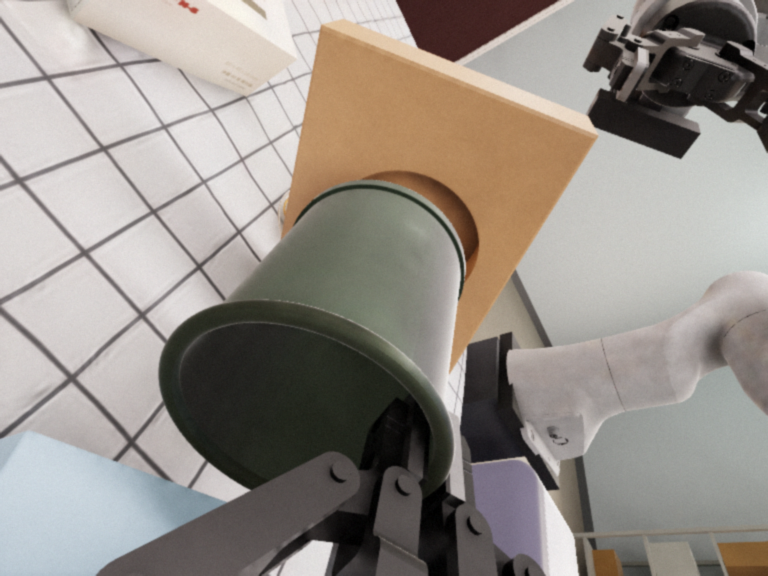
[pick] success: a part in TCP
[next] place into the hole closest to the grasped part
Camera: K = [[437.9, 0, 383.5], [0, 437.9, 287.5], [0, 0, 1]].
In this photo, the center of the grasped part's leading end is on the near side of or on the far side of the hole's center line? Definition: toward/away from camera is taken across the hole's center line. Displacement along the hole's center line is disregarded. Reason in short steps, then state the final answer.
Leading end at (376, 264), hole at (401, 243)
Gap along the axis ≈ 44.0 mm
Pushed straight in, it lands at (395, 223)
Its miss has a component of 16.6 px to the near side
Scale that way ≈ 1.56 px/mm
Offset = 16.6 / 1.56 = 10.6 mm
Answer: Near side
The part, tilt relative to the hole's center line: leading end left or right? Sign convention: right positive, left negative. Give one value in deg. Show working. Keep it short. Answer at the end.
Leading end at (376, 264)
50 mm back along its center line: (345, 331)
If it were straight, that would be at (344, 333)
The difference has a component of 0.1 px right
At about 2.64 px/mm, that's 0.1 / 2.64 = 0.0 mm
Its tail end leans asin(0.0 / 50) = 0° that way
Answer: 0
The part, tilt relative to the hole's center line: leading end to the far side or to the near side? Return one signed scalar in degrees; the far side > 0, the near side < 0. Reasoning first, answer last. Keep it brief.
If it were straight, the part would be seen about 35° from end-on
It's seen about 34° from end-on
Its tail end leans 35 - 34 = 1° to the near side, so its leading end points to the far side
Answer: 1
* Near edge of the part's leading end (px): (407, 187)
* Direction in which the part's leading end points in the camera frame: [0.22, -0.55, 0.81]
